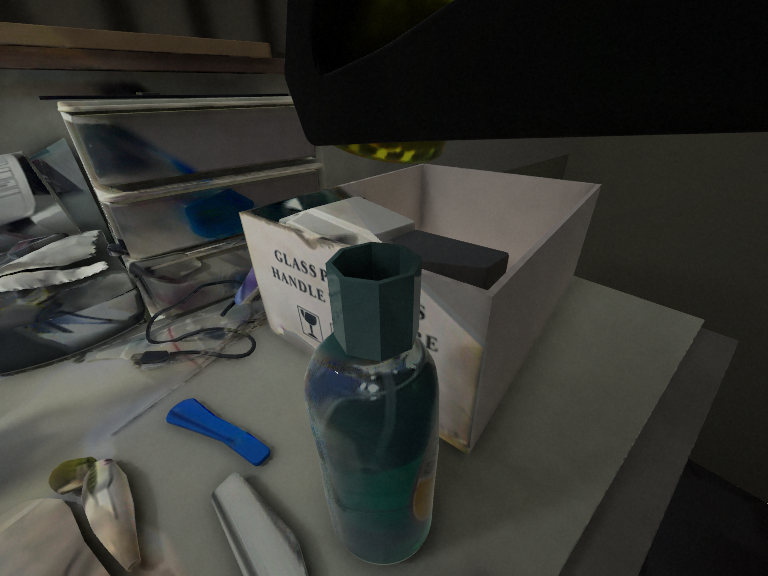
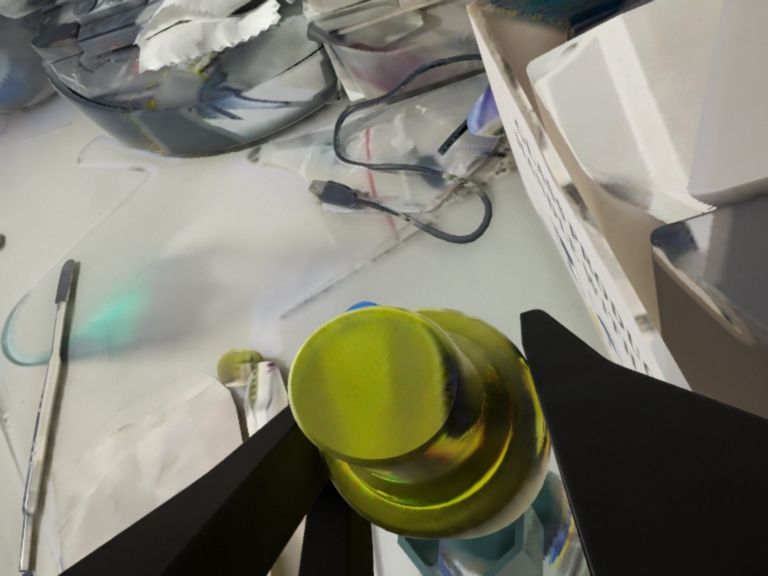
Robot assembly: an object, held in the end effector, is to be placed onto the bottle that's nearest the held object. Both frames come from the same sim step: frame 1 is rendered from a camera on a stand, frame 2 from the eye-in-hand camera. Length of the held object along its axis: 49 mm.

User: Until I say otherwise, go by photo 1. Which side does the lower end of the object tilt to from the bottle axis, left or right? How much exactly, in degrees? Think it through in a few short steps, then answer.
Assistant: Lower end at (379, 139)
20 mm back along its center line: (398, 26)
If it were straight, that would be at (376, 26)
The difference has a component of 20.4 px right
At about 5.32 px/mm, that's 20.4 / 5.32 = 3.8 mm
Its back end leans asin(3.8 / 20) = 11° that way, so its lower end points left
Answer: 11 degrees left
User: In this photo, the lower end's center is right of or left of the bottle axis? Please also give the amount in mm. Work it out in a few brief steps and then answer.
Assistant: Lower end at (379, 139), bottle at (374, 260)
Gap along the axis ≈ 26.3 mm
Pushed straight on, it lands at (382, 248)
Its miss has a component of 7.7 px right
Scale that way ≈ 3.93 px/mm
Offset = 7.7 / 3.93 = 2.0 mm
Answer: 2.0 mm right
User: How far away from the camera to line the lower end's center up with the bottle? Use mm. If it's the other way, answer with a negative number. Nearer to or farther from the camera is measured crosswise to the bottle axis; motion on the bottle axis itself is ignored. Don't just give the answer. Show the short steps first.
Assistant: Photo 1: lower end at (379, 139), bottle at (374, 260)
Photo 2: lower end at (454, 438), bottle at (460, 519)
Let g be the gap along the axis, d the offset away from photo 1's camera, and s the offset to the right in photo 1
s ≈ 2.0 mm
In photo 1 it looks 26.7 mm out along the axis: 0.9 g + 0.43 d - 0.01 s = 26.7
In photo 2 it looks 7.2 mm across the axis (right is positive): 0.95 d + 0.31 s = 7.2
Solving: g = 26.4 mm, d = 6.9 mm
Answer: -6.9
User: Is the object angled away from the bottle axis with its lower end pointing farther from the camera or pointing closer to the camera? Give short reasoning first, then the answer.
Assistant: If it were straight, the object would be seen about 84° from end-on
It's seen about 74° from end-on
Its back end leans 84 - 74 = 10° closer to the camera, so its lower end points farther from the camera
Answer: Farther
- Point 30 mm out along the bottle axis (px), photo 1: (369, 124)
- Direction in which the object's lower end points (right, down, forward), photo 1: [-0.18, 0.75, 0.64]
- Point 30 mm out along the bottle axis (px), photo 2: (412, 464)
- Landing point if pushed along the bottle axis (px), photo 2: (490, 490)
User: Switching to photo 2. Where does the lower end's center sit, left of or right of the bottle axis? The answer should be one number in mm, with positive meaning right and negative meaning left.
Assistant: 5.5
